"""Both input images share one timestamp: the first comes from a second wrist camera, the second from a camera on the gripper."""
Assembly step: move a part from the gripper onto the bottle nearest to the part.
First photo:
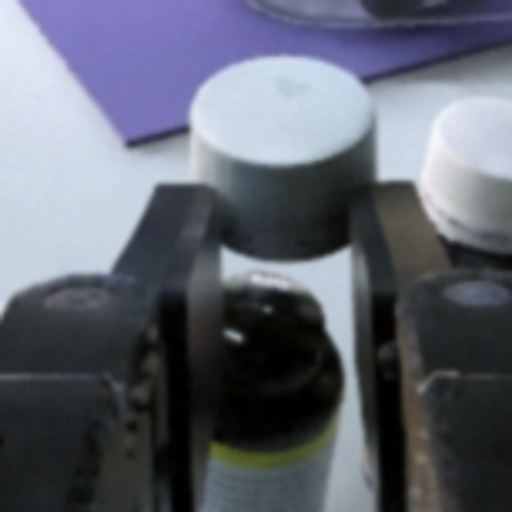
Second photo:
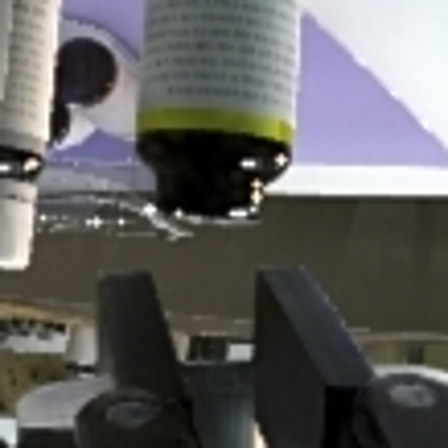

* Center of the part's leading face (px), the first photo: (285, 199)
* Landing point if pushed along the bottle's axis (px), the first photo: (268, 327)
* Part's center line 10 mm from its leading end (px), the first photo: (283, 132)
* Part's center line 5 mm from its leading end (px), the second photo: (193, 396)
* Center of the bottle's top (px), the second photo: (207, 218)
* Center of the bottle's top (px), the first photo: (263, 316)
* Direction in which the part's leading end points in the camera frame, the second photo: [-0.02, -0.99, 0.10]

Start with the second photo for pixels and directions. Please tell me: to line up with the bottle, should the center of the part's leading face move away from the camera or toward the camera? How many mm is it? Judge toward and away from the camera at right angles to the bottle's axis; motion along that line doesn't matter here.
Away, 1.9 mm

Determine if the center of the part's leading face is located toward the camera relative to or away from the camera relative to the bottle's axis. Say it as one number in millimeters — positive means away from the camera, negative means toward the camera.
-1.9
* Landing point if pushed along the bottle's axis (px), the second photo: (205, 216)
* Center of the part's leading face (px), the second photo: (192, 361)
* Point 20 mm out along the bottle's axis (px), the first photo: (278, 195)
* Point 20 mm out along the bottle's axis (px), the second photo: (195, 355)
